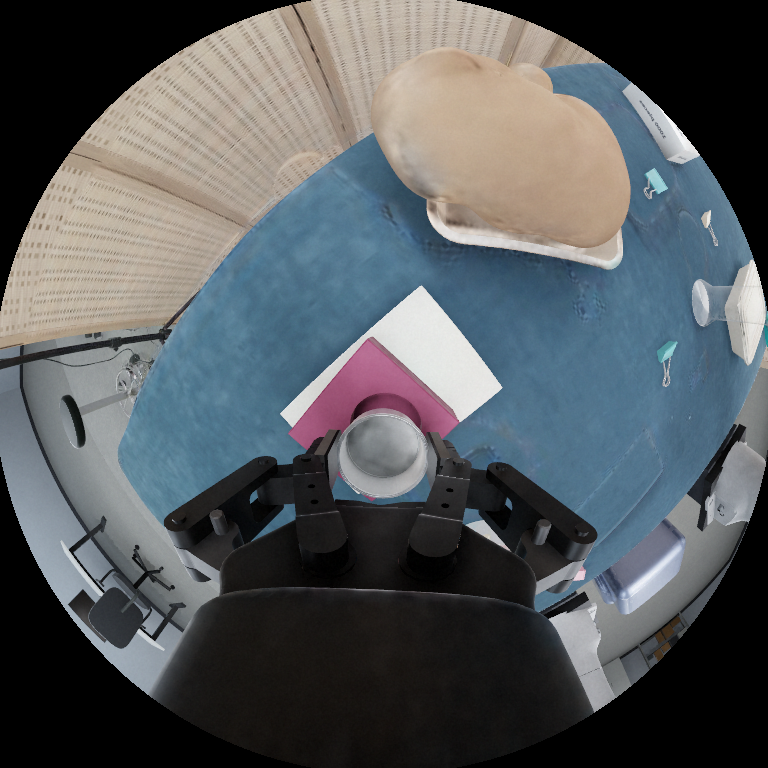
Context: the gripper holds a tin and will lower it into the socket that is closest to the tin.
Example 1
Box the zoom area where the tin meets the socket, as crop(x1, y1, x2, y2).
crop(310, 380, 450, 520)
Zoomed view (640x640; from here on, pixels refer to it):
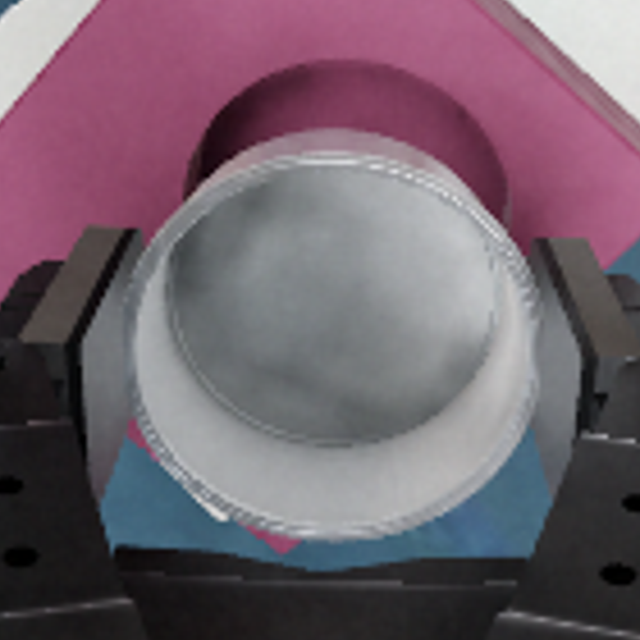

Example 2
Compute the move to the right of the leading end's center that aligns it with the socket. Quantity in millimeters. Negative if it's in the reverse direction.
-0.5

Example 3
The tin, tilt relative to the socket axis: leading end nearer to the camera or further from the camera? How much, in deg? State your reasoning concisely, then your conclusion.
If it were straight, the tin would be seen about 26° from end-on
It's seen about 21° from end-on
Its back end leans 26 - 21 = 5° nearer to the camera, so its leading end points further from the camera
Final answer: 5 degrees further

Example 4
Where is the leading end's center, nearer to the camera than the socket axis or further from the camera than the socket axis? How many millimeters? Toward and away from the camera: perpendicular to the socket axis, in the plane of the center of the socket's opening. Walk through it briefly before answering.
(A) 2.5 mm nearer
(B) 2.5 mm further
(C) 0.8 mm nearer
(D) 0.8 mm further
Leading end at (333, 296), socket at (345, 218)
Gap along the axis ≈ 21.5 mm
Pushed straight in, it lands at (345, 234)
Its miss has a component of 15.4 px further from the camera
Scale that way ≈ 6.13 px/mm
Offset = 15.4 / 6.13 = 2.5 mm
Final answer: B

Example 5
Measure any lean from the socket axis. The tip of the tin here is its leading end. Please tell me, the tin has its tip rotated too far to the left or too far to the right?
Too far to the left.
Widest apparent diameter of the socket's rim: 329 px
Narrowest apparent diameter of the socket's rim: 302 px
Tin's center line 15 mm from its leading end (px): (332, 340)
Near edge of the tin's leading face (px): (365, 129)
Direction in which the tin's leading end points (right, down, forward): [0.01, -0.14, 0.99]
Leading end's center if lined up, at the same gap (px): (333, 279)
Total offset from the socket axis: 2.6 mm
